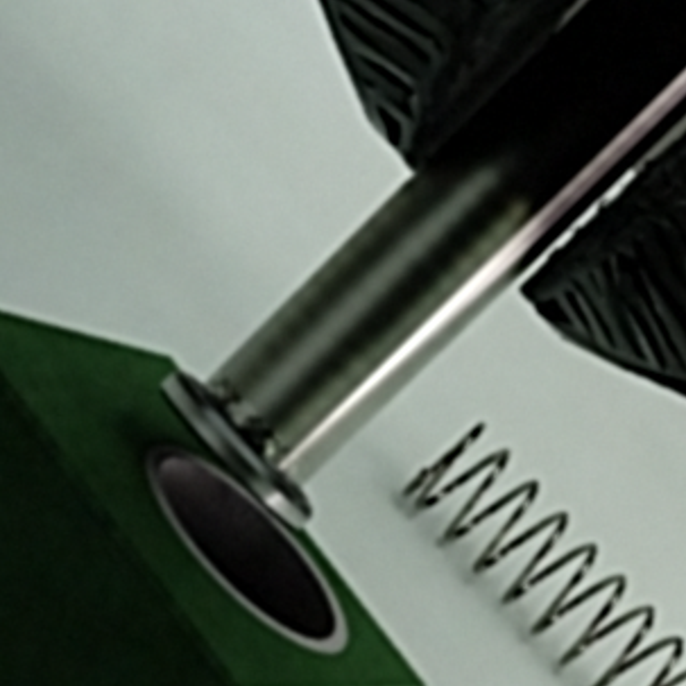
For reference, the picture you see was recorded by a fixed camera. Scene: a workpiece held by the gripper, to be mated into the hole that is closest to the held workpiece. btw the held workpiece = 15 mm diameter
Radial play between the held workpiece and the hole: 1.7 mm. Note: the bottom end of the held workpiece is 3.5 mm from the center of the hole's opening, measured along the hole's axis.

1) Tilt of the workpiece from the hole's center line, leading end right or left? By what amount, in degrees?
left, 1 deg
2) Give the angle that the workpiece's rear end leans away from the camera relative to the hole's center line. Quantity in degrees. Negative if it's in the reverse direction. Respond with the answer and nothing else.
12
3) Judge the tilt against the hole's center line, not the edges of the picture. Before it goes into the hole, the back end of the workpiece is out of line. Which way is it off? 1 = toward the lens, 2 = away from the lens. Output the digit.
2
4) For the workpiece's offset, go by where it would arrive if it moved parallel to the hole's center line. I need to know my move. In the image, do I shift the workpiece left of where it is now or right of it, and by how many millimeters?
Right of it, 5.8 mm
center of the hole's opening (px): (249, 548)
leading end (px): (227, 460)
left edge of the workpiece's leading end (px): (158, 386)
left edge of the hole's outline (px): (163, 461)
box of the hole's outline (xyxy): [159, 458, 334, 639]
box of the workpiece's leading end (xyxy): [158, 386, 295, 532]
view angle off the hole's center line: 72 deg
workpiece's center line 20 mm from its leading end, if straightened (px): (413, 270)
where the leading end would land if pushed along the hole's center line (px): (196, 491)
